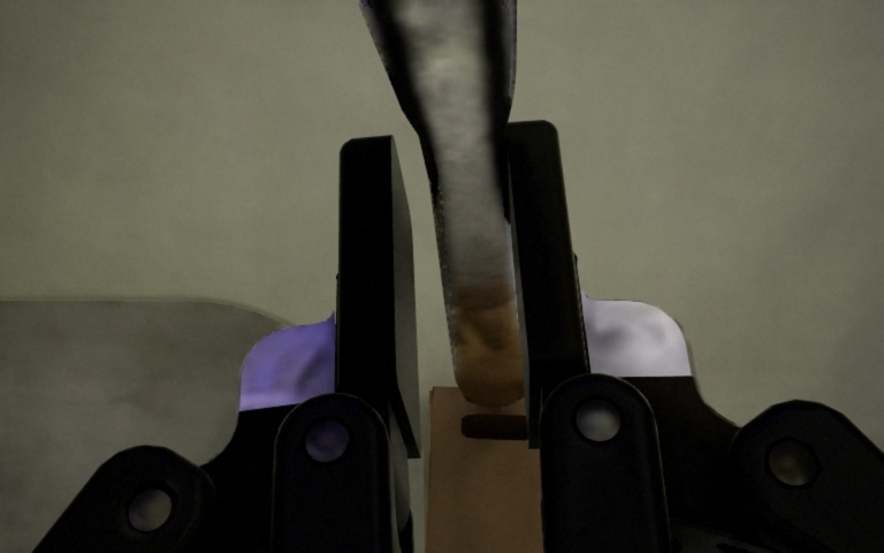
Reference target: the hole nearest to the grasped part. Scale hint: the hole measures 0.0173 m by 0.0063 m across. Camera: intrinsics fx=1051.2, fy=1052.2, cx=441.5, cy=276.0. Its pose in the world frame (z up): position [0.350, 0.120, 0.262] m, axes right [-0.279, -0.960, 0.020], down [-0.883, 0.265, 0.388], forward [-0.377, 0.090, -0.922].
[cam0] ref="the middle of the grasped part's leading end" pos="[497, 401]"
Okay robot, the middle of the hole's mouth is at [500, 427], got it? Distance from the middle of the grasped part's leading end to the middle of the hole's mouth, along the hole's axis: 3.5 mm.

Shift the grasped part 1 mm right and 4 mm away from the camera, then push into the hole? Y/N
No. That move goes the wrong way. Tilt the grasped part's rear end 4 deg right and 14 deg away from the camera, pivoting on its leading end. Turn it 5 deg clockwise, as seen from its rear end. Shift the grasped part 1 mm right and 4 mm toward the camera. Then guide it straight in.
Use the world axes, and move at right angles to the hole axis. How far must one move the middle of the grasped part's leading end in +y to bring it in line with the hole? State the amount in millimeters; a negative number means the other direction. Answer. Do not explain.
0
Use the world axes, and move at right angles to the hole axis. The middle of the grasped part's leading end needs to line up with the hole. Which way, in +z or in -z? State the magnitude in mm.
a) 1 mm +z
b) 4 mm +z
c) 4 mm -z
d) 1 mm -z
b
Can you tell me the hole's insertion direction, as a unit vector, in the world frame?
[-0.83, 0.25, -0.49]
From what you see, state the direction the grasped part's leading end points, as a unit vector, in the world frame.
[-0.73, 0.11, -0.67]
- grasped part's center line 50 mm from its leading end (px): [485, 313]
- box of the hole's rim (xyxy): [460, 413, 539, 440]
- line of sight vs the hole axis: 30 deg
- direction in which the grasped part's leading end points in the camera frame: [0.09, 0.42, 0.91]
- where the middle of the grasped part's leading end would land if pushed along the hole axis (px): [496, 409]
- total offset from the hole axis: 5 mm
